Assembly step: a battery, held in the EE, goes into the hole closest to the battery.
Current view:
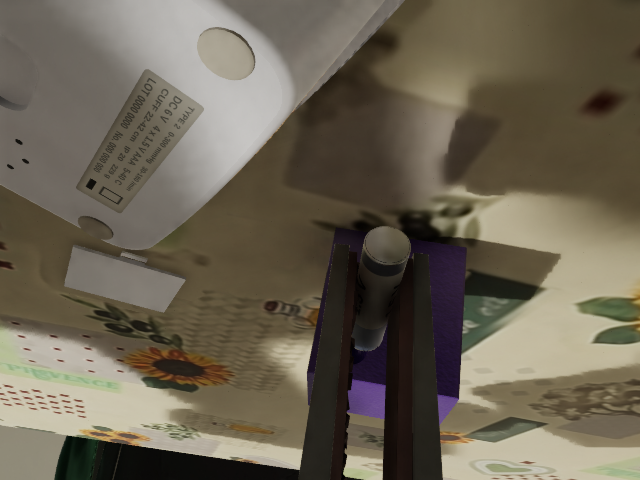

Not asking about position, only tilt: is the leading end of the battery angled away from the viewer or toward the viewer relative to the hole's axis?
Toward

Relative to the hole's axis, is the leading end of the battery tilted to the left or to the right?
Left

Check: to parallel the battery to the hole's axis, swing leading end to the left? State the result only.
No

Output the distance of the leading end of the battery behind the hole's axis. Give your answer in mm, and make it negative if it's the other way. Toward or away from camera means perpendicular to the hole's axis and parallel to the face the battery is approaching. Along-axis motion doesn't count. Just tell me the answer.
-8
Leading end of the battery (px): [363, 336]
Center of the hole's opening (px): [350, 348]
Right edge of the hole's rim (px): [367, 351]
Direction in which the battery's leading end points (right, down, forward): [-0.05, 0.59, 0.81]
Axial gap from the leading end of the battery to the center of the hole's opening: 30 mm
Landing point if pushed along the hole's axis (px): [356, 372]
